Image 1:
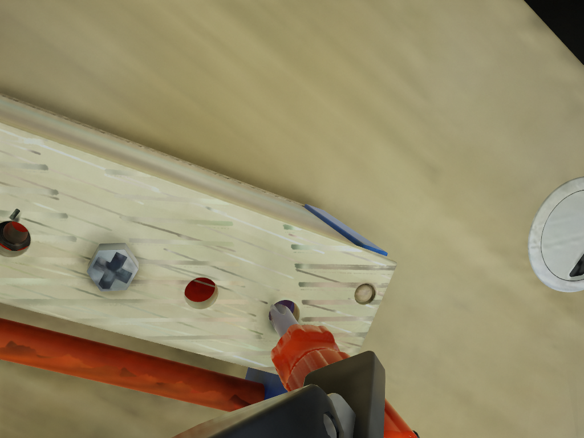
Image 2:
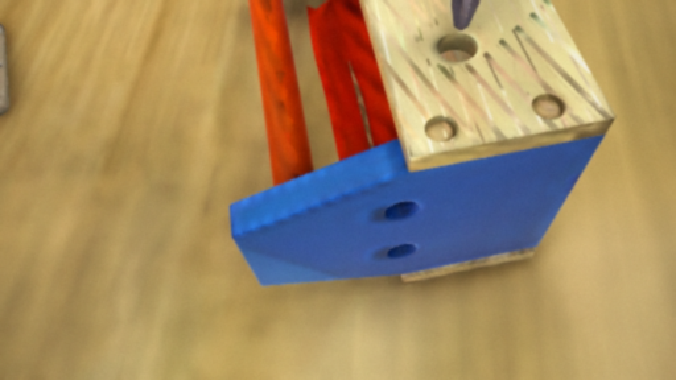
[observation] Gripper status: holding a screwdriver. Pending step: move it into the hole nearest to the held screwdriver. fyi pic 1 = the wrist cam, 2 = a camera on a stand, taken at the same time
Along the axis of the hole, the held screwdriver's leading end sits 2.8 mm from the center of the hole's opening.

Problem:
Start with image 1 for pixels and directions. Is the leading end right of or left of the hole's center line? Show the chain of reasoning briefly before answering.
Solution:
Leading end at (275, 308), hole at (284, 315)
Gap along the axis ≈ 2.8 mm
Pushed straight in, it lands at (273, 305)
Its miss has a component of 10.7 px left
Scale that way ≈ 2.11 px/mm
Offset = 10.7 / 2.11 = 5.1 mm
Answer: Left

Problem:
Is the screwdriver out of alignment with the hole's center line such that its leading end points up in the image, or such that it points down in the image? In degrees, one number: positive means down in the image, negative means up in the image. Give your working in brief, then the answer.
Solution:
Leading end at (275, 308)
50 mm back along its center line: (301, 349)
If it were straight, that would be at (306, 357)
The difference has a component of 8.3 px up in the image
At about 2.45 px/mm, that's 8.3 / 2.45 = 3.4 mm
Its rear end leans asin(3.4 / 50) = 4° that way, so its leading end points down in the image
Answer: 4

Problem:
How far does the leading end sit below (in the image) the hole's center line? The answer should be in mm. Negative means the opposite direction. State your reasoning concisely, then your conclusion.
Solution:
Leading end at (275, 308), hole at (284, 315)
Gap along the axis ≈ 2.8 mm
Pushed straight in, it lands at (273, 305)
Its miss has a component of 10.5 px up in the image
Scale that way ≈ 2.02 px/mm
Offset = 10.5 / 2.02 = 5.2 mm
Answer: -5.2

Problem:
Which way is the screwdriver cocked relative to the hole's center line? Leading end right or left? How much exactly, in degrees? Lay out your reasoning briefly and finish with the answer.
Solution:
Leading end at (275, 308)
50 mm back along its center line: (301, 349)
If it were straight, that would be at (306, 357)
The difference has a component of 5.0 px left
At about 2.58 px/mm, that's 5.0 / 2.58 = 1.9 mm
Its rear end leans asin(1.9 / 50) = 2° that way, so its leading end points right
Answer: 2° right
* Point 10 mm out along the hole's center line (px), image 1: (289, 323)
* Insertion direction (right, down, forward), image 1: [-0.26, -0.23, 0.94]
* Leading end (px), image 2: (460, 27)
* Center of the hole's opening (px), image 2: (457, 46)
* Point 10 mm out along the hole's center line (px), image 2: (460, 26)
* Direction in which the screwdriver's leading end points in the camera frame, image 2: [0.05, 0.56, 0.83]
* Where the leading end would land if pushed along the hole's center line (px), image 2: (459, 32)

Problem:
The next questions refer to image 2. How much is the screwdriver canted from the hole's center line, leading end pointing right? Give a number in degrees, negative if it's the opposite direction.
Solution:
-1
